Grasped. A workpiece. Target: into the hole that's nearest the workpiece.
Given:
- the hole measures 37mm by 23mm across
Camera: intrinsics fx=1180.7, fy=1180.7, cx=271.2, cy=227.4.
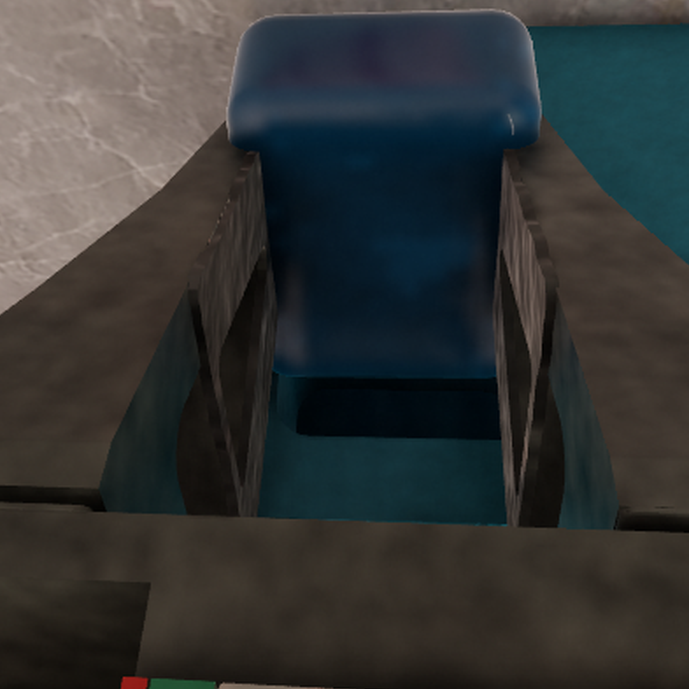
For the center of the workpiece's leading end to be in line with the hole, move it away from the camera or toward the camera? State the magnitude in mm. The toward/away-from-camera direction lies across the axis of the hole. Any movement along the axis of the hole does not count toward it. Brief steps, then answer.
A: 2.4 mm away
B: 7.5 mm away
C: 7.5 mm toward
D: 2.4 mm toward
Leading end at (387, 332), hole at (404, 366)
Gap along the axis ≈ 5.7 mm
Pushed straight in, it lands at (388, 352)
Its miss has a component of 14.2 px away from the camera
Scale that way ≈ 5.96 px/mm
Offset = 14.2 / 5.96 = 2.4 mm
So: D

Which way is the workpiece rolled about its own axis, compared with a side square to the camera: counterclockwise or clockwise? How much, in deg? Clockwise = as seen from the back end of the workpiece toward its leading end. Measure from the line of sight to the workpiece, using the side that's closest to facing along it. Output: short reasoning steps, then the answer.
Across its leading end, its midline runs from (273, 332) to (504, 333)
Square to the camera, that would run from (273, 334) to (504, 331)
So it's rolled about 1° clockwise
So: 1 degree clockwise

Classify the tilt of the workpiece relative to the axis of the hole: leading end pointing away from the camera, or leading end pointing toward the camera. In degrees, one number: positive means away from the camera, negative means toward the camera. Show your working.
Leading end at (387, 332)
30 mm back along its center line: (384, 176)
If it were straight, that would be at (384, 210)
The difference has a component of 36.4 px away from the camera
At about 6.38 px/mm, that's 36.4 / 6.38 = 5.7 mm
Its back end leans asin(5.7 / 30) = 11° that way, so its leading end points toward the camera
So: -11
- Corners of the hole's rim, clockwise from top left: (284, 298), (528, 300), (537, 440), (274, 435)
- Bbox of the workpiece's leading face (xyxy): [268, 284, 508, 386]
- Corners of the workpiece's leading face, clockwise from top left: (278, 284), (500, 284), (508, 386), (268, 383)
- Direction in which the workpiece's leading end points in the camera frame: [0.08, 0.72, 0.69]
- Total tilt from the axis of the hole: 11 degrees
